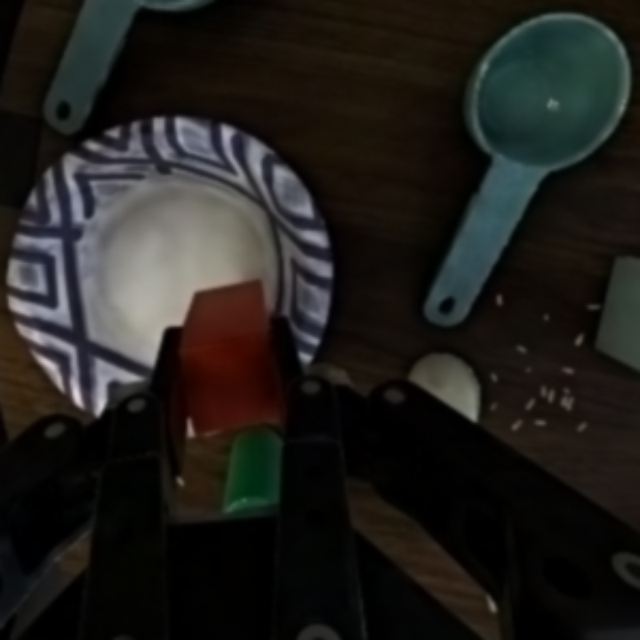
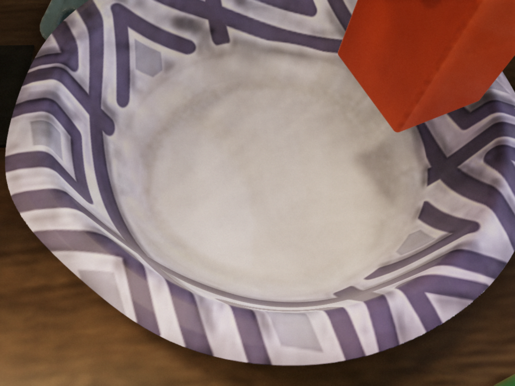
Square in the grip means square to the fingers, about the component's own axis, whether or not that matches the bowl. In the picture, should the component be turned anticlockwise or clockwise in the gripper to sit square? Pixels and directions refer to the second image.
clockwise
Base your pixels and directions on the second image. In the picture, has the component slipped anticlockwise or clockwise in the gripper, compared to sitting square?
anticlockwise
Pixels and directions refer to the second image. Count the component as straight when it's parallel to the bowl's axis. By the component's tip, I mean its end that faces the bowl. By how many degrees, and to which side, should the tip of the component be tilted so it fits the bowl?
5° to the right
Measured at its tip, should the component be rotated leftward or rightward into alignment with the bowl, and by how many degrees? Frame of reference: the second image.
Rightward, 5°
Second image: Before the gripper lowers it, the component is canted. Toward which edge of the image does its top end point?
Right
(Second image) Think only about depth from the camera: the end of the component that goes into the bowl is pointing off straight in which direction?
Away from the camera
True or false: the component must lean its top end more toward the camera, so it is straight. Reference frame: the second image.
False
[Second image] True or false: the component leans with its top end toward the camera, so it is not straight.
True
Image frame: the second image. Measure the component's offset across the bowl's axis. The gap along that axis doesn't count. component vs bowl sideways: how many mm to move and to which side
33 mm, left
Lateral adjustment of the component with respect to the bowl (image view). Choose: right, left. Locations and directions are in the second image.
Left
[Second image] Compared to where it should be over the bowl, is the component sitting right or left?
right
